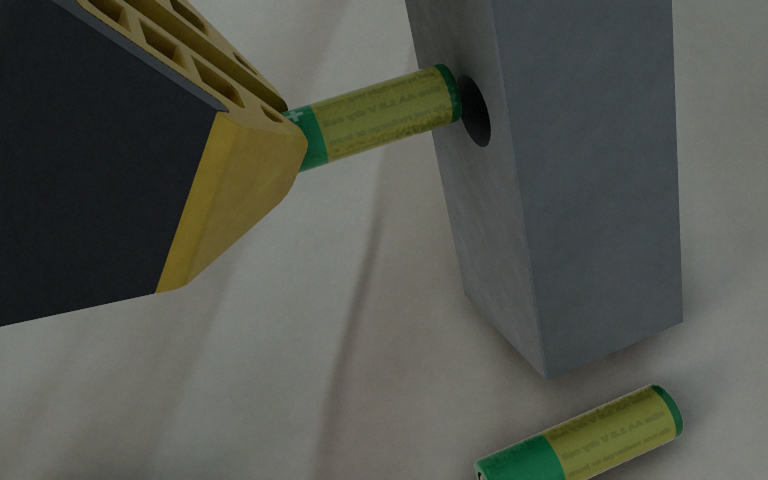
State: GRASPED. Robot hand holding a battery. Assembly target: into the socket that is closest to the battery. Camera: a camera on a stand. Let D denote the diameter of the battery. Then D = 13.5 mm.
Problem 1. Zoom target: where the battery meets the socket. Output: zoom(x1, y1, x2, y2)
zoom(260, 0, 540, 280)
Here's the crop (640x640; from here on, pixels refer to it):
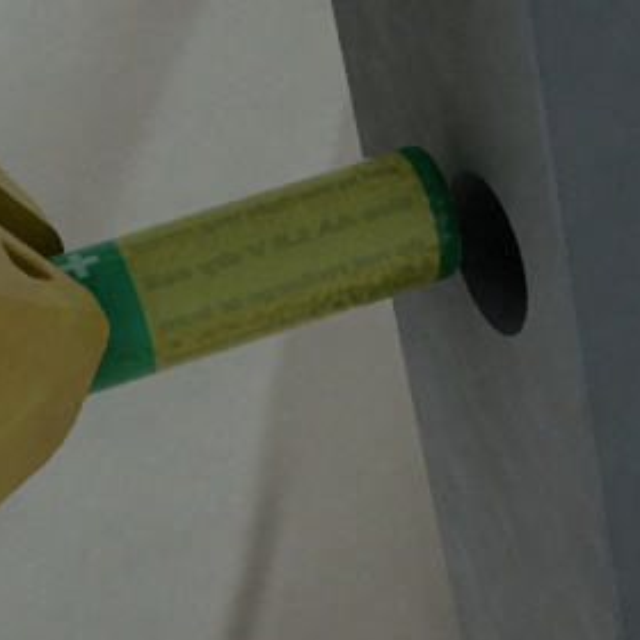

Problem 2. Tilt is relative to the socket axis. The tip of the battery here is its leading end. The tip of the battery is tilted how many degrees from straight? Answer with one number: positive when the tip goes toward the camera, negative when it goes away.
+2°

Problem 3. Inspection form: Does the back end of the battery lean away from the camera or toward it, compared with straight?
The back end leans 2° away from the camera.

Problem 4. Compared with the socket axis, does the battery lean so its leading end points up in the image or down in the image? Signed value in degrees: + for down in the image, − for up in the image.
1

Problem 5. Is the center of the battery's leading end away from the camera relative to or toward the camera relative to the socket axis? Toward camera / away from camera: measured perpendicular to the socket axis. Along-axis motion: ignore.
Away

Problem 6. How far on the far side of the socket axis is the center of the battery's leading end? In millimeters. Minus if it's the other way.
3.2
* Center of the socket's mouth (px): [486, 254]
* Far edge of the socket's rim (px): [457, 262]
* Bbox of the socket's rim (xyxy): [448, 170, 527, 335]
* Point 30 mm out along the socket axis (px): [203, 350]
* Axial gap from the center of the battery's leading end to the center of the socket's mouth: 2.0 mm
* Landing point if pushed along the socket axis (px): [458, 202]
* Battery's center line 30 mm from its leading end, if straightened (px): [157, 302]
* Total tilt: 2°
